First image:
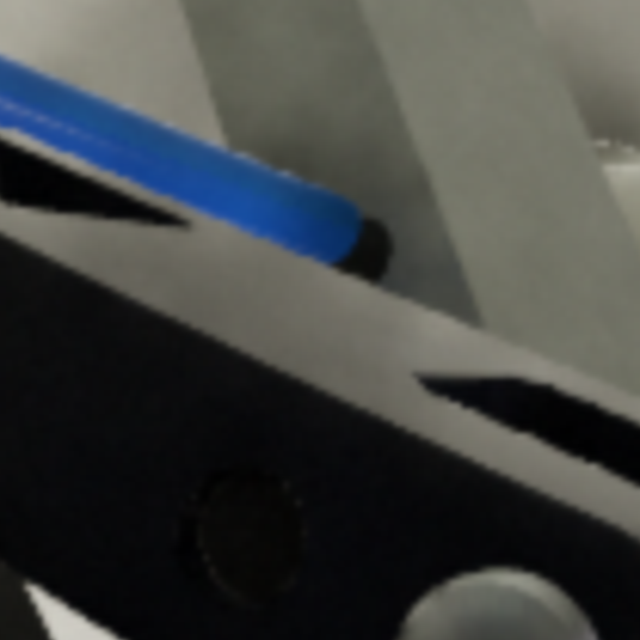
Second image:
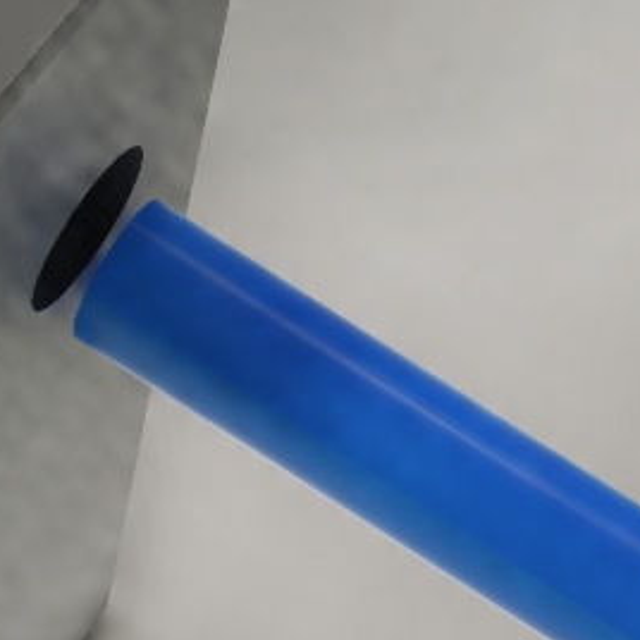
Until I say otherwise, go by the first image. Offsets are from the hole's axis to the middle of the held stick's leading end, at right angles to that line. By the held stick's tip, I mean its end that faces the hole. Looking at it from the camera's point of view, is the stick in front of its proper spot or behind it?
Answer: behind

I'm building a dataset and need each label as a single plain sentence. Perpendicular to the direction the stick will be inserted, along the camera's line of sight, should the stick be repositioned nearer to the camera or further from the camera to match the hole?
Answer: It should be repositioned nearer to the camera.

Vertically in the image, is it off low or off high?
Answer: High

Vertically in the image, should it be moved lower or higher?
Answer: Lower
